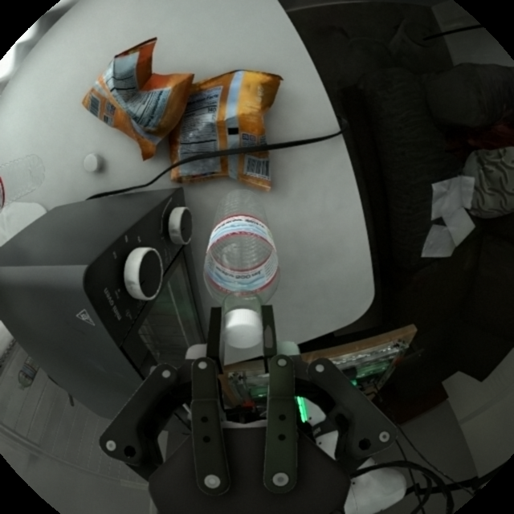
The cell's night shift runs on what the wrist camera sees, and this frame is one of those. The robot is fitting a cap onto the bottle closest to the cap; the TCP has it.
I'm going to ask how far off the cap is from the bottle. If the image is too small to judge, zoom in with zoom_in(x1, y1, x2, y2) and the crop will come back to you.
zoom_in(190, 270, 290, 370)
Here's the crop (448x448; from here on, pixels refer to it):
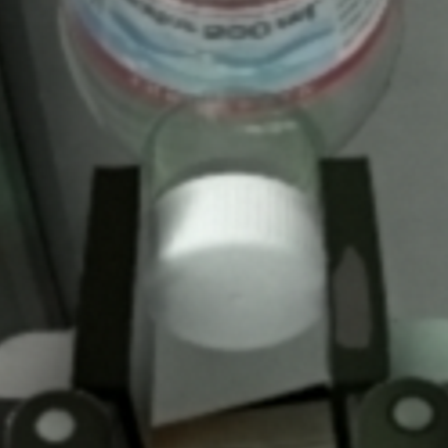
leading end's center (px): [235, 239]
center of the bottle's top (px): [233, 160]
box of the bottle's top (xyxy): [141, 92, 326, 221]
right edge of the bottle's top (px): [326, 159]
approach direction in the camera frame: [-0.06, -0.54, 0.84]
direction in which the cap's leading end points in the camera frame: [-0.05, -0.54, 0.84]
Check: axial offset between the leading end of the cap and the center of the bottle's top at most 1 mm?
no
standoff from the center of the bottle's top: 12.9 mm
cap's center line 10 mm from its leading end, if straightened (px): [236, 293]
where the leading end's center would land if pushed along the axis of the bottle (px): [234, 176]
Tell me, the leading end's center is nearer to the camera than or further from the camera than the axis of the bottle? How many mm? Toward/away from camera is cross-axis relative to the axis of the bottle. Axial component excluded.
3.4 mm further
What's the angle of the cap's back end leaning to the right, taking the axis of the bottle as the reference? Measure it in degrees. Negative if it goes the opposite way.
-1
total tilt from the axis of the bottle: 1 degree
